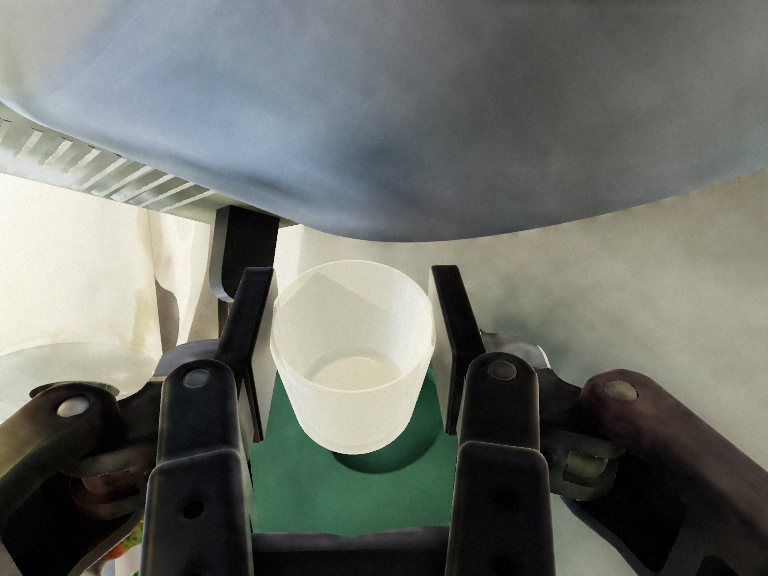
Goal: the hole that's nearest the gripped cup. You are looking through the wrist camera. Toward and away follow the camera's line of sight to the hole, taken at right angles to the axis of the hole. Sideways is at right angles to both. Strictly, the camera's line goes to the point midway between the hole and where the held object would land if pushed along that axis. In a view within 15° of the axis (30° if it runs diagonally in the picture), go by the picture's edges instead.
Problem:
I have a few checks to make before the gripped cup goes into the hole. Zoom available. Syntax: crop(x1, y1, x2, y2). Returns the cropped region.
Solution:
crop(220, 276, 520, 576)
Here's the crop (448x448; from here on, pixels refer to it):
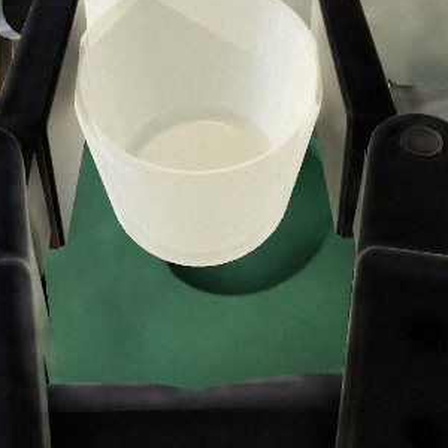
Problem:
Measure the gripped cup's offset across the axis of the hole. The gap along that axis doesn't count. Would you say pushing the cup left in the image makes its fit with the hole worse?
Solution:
Yes
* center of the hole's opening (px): (239, 197)
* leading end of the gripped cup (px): (200, 186)
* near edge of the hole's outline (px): (286, 280)
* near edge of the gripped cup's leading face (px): (239, 261)
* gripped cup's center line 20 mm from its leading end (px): (199, 130)
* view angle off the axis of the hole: 28°
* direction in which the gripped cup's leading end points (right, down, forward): [-0.03, 0.64, 0.77]
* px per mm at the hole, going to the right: 5.1
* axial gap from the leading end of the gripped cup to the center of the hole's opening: 7.2 mm
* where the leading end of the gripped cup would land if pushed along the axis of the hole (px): (210, 202)
